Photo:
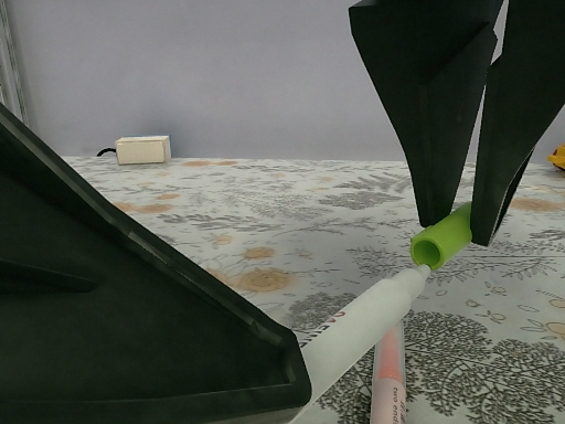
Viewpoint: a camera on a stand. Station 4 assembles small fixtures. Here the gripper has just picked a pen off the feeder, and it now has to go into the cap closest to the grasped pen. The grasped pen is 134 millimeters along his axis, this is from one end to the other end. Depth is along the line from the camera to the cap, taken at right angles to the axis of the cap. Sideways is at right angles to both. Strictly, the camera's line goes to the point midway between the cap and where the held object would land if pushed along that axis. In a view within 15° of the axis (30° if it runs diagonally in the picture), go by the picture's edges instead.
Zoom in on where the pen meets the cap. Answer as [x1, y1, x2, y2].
[360, 190, 480, 310]
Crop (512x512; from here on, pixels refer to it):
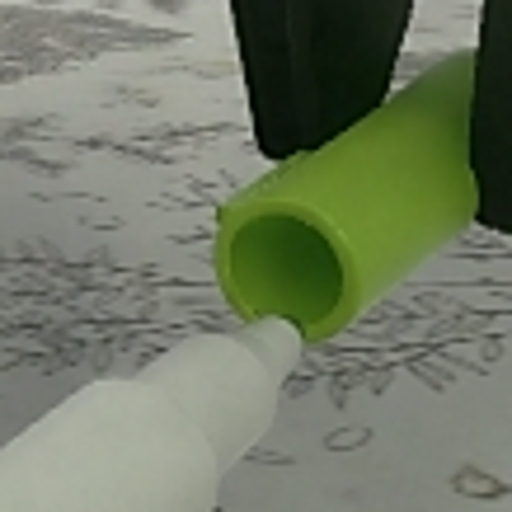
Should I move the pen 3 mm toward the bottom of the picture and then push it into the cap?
Not yet. That move goes the wrong way. Shift the pen 3 mm toward the top of the picture. Then push it straight in.
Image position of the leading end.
(298, 322)
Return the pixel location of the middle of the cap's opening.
(284, 270)
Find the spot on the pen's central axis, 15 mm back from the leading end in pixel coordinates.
(201, 404)
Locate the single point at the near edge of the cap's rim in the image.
(326, 237)
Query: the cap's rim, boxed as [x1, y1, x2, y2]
[228, 214, 343, 327]
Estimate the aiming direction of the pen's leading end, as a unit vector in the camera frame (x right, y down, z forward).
[0.65, -0.25, 0.72]
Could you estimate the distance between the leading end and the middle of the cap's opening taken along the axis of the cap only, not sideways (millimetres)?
5
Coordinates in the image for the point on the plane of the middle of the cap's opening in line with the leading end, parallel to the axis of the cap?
(326, 299)
